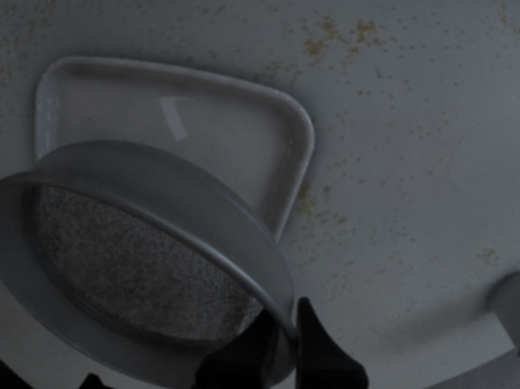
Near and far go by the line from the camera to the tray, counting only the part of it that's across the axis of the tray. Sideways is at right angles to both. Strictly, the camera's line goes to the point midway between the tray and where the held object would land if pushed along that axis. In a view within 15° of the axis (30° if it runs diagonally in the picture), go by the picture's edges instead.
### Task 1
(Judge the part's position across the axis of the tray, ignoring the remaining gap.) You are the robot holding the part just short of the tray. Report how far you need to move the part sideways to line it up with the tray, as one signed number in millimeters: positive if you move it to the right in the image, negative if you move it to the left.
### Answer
-12.0 mm
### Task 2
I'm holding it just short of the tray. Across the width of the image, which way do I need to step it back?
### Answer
To the left.
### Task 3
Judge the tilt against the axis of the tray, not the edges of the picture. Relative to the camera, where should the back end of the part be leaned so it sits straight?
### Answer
Toward the camera
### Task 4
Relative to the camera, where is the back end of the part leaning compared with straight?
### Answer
Away from the camera
